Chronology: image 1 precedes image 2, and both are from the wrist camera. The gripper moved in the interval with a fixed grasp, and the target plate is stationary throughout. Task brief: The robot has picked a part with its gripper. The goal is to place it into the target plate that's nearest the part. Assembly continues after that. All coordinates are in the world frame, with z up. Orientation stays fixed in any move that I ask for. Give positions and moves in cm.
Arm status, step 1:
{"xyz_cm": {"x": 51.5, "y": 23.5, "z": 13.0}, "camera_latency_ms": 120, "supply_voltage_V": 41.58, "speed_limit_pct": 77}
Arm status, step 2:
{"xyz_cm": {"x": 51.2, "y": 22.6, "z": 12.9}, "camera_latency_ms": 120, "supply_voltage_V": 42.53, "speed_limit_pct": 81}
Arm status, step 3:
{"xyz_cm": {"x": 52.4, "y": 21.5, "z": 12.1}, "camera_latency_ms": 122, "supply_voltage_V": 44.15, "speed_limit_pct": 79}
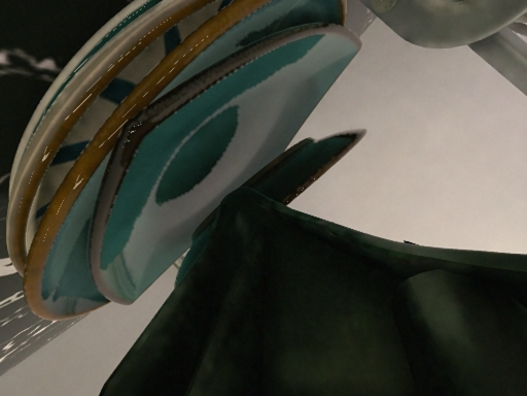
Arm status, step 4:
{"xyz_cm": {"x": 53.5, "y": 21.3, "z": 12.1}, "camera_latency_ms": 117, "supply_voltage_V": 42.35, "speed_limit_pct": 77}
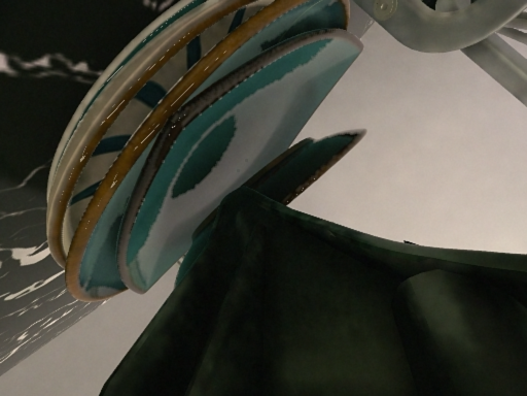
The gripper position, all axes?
{"x": 53.5, "y": 21.3, "z": 12.1}
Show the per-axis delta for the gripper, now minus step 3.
{"x": 1.1, "y": -0.2, "z": 0.0}
